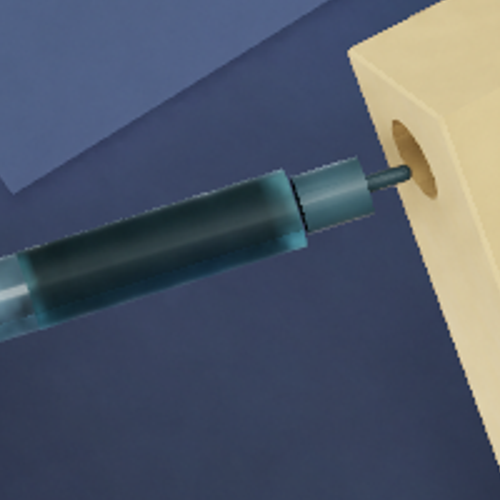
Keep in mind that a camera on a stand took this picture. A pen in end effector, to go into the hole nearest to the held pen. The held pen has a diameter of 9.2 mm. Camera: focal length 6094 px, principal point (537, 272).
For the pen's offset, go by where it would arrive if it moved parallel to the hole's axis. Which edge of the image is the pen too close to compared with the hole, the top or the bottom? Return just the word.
bottom
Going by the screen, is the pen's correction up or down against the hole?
The correction is up on the screen.
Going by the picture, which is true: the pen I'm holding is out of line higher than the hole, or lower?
lower
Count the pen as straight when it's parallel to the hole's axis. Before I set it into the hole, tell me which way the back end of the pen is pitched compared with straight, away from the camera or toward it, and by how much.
Away from the camera by 9°
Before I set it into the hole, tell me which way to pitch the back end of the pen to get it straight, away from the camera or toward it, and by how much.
Toward the camera by 9°
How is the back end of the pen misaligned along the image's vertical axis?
Tilted up
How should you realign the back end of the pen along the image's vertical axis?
Tilt it down
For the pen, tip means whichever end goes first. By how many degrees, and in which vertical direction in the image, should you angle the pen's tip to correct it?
10° up
